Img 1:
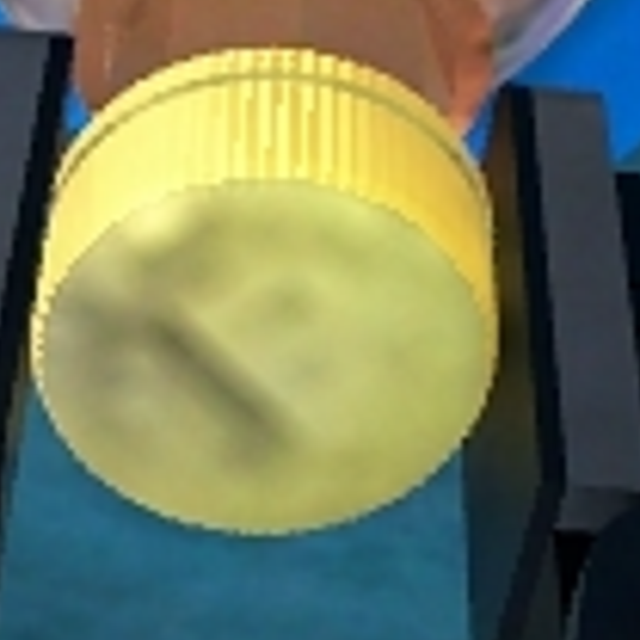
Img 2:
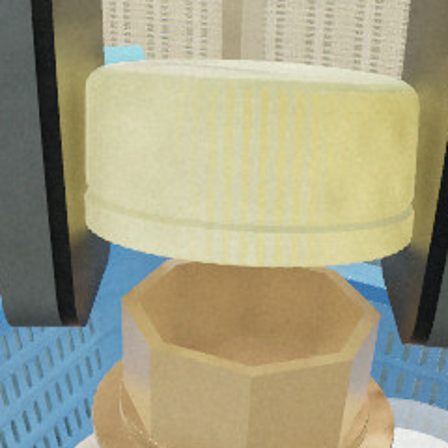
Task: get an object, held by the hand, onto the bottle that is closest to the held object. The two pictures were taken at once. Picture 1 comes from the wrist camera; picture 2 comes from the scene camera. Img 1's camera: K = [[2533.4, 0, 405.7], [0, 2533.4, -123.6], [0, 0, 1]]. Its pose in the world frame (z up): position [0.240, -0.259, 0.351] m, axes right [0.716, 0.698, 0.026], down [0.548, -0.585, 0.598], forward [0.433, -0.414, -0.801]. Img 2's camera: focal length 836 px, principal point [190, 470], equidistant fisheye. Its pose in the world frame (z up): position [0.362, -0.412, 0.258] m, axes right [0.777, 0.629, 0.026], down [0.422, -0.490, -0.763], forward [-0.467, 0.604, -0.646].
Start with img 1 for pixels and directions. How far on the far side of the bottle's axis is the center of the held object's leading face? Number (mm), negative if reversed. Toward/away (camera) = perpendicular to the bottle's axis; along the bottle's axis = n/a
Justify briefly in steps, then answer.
Img 1: leading end at [269, 236], bottle at [278, 174]
Img 2: leading end at [248, 219], bottle at [250, 304]
Let g be the gap along the axis, d the offset away from img 1's camera, and s the offset to the right in img 1
s ≈ -0.5 mm
In img 1 it looks 4.2 mm out along the axis: 0.69 g + 0.73 d = 4.2
In img 2 it looks 8.0 mm out along the axis: 0.88 g - 0.47 d + 0.07 s = 8.0
Solving: g = 8.1 mm, d = -1.9 mm
So: -1.9
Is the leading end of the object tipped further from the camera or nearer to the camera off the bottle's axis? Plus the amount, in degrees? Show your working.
If it were straight, the object would be seen about 45° from end-on
It's seen about 36° from end-on
Its back end leans 45 - 36 = 9° nearer to the camera, so its leading end points further from the camera
So: further, 9°
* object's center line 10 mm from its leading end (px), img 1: [268, 327]
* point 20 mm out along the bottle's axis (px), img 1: [274, 387]
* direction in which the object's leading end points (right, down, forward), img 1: [-0.04, -0.47, 0.88]
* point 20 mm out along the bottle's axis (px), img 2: [264, 103]
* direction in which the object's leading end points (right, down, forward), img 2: [-0.02, 0.85, 0.52]
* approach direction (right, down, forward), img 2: [-0.03, 0.76, 0.65]
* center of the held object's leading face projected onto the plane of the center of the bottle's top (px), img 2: [243, 295]
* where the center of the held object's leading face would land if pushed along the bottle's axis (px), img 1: [271, 154]
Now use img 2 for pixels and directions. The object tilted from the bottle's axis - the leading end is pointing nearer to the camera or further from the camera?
nearer
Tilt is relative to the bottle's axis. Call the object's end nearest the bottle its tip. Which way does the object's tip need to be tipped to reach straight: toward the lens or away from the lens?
Away from the lens, by 9°.
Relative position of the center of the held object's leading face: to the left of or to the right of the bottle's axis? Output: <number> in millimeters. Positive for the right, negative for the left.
-0.8
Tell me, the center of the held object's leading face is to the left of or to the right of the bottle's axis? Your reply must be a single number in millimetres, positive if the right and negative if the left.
-0.8
